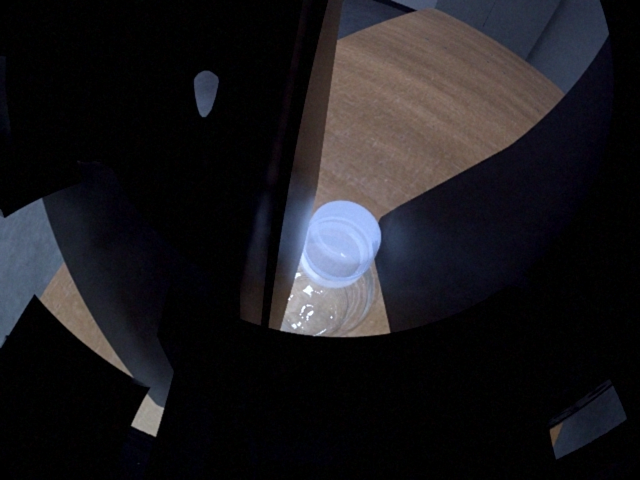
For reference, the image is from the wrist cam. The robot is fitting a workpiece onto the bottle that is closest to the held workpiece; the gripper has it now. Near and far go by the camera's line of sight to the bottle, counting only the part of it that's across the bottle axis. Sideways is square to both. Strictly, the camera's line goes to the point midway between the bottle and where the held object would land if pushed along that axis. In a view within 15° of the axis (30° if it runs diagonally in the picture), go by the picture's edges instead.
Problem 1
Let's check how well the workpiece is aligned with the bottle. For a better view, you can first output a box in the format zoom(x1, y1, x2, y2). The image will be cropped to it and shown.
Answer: zoom(290, 200, 420, 330)
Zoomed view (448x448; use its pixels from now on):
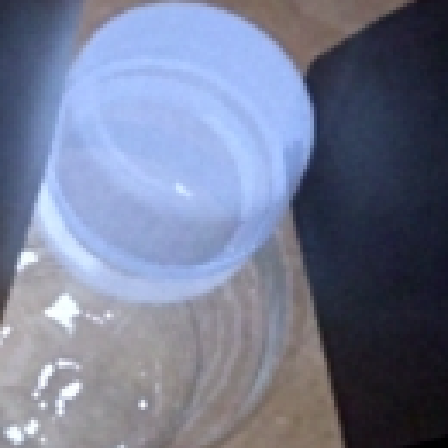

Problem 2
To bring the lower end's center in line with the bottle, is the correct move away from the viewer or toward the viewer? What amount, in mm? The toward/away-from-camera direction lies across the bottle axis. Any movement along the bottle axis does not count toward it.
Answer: Away, 0.3 mm

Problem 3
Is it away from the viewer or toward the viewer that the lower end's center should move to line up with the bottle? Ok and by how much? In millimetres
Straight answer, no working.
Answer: Away, 0.3 mm

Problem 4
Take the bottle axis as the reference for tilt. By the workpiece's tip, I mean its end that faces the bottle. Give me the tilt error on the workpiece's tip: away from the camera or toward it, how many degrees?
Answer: Toward the camera, 6°

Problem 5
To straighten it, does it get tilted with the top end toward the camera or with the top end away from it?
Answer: Top toward

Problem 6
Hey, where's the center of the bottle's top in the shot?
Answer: (151, 182)

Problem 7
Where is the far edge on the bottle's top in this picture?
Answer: (195, 82)

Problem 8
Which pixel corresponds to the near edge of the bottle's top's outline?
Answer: (102, 292)

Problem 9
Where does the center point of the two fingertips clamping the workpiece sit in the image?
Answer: (175, 69)

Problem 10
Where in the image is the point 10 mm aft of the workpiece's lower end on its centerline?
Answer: (188, 118)

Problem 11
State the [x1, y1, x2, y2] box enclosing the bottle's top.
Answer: [27, 73, 269, 302]

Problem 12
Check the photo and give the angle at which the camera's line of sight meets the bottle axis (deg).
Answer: 23°

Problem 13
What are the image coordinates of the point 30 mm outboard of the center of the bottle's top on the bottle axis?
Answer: (202, 64)

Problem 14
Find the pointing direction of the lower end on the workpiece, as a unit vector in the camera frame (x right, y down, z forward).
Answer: [-0.17, 0.47, 0.87]

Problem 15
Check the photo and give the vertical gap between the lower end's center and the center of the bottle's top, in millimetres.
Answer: 7.9 mm

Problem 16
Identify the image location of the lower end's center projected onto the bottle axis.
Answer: (162, 157)

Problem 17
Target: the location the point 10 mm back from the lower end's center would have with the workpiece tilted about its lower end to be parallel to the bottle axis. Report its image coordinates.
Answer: (183, 125)
